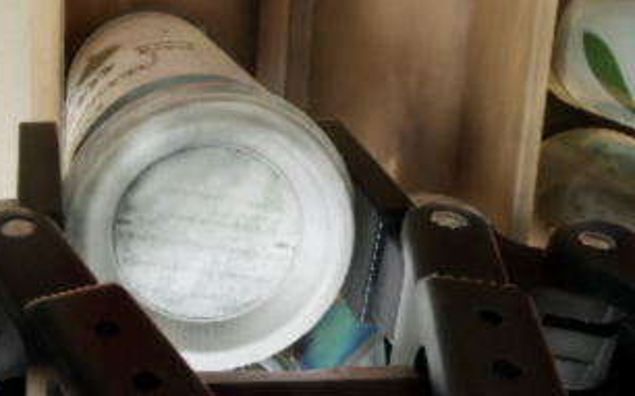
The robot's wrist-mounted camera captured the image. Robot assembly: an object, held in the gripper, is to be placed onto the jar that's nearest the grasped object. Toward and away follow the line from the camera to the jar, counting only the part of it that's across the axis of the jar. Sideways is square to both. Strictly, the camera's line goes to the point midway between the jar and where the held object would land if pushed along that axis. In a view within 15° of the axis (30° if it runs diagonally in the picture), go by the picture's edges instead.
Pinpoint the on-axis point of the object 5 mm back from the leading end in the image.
x=209, y=240
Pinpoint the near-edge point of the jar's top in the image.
x=144, y=83
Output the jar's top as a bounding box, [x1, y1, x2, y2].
[63, 74, 324, 323]
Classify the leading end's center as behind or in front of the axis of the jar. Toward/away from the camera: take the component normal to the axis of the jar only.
in front
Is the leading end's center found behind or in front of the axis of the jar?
in front
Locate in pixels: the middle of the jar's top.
x=193, y=202
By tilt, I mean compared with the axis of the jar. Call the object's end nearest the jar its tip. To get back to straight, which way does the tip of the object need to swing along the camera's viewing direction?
Away from the camera
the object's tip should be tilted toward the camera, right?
no
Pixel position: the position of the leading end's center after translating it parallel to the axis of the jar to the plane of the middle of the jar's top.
x=189, y=192
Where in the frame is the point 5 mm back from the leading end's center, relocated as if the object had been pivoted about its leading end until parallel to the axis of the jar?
x=208, y=238
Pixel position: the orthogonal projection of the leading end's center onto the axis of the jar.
x=208, y=238
